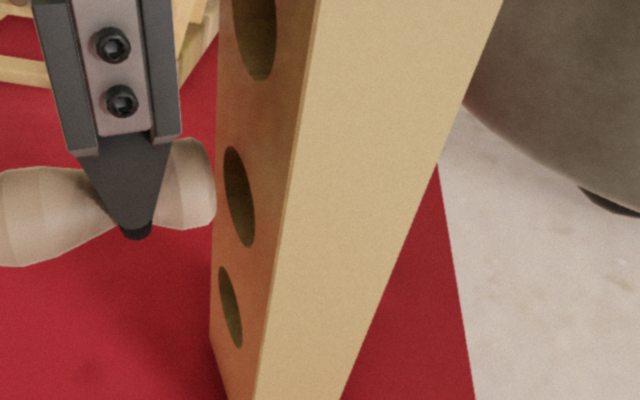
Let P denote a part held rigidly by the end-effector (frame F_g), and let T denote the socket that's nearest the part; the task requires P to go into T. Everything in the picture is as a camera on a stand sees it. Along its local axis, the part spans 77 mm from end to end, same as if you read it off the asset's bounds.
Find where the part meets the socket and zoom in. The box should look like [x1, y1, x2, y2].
[0, 0, 380, 380]
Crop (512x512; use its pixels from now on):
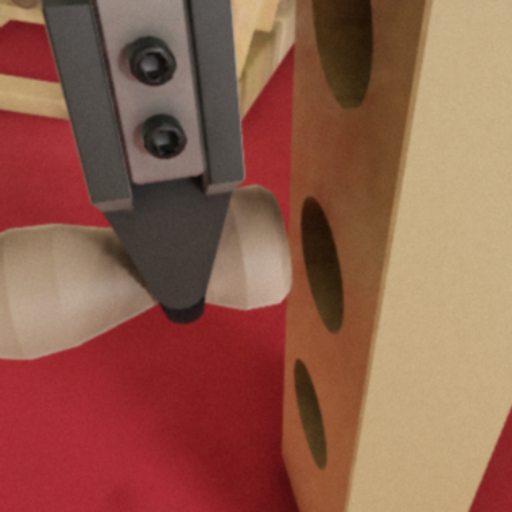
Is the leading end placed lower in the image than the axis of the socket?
No
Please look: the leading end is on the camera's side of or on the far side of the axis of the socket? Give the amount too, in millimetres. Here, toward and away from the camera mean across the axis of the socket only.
5 mm to the camera's side
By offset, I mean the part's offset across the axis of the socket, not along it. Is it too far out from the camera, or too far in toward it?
Too far in toward the camera, 5 mm.
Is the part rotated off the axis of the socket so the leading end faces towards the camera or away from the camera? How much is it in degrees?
1° towards
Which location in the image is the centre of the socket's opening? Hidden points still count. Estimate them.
(320, 265)
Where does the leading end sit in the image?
(279, 241)
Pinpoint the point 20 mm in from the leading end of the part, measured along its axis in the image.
(168, 258)
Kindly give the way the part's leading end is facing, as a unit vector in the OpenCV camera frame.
[0.92, -0.17, 0.36]
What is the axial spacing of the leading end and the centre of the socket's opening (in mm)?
9
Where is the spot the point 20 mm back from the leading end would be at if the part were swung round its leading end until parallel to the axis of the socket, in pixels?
(168, 258)
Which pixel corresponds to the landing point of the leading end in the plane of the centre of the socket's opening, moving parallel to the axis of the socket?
(322, 235)
